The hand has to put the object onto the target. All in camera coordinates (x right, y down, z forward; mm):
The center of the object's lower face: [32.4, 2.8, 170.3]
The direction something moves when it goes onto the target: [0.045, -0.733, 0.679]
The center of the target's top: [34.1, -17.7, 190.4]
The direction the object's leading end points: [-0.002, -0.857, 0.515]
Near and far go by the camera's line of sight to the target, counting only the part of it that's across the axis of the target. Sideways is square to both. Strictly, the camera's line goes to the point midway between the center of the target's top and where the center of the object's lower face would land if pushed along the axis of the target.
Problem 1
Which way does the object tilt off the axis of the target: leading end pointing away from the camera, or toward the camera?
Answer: Toward
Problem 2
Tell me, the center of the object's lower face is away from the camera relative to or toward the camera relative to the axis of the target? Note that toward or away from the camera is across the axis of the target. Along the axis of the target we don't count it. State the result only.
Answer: Toward
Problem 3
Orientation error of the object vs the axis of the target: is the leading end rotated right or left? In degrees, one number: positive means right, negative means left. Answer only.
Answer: 0
